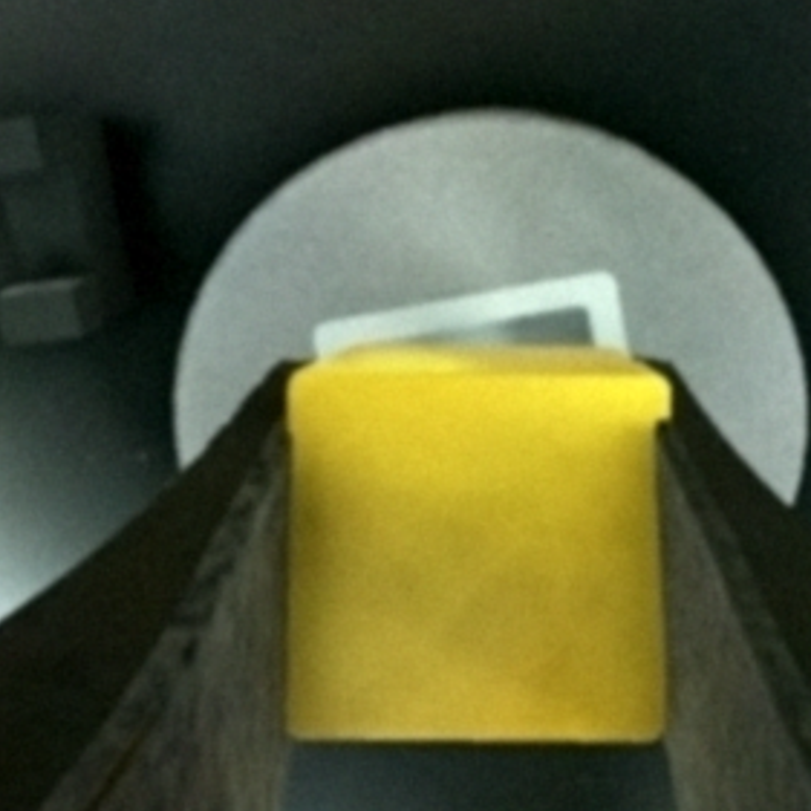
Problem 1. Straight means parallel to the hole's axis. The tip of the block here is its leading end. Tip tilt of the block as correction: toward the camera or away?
As correction, the tip should be tilted 12° toward the camera.
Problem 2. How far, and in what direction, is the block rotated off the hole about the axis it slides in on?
12 degrees clockwise
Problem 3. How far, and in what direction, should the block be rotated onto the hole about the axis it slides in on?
12 degrees counterclockwise
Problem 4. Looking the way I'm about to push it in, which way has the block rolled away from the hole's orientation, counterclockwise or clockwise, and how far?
Clockwise, 12°.
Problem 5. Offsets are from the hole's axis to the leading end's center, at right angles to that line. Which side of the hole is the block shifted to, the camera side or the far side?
The camera side, 5 mm.
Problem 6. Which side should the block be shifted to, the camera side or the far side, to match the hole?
The far side, 5 mm.
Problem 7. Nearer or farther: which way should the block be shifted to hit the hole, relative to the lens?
Farther
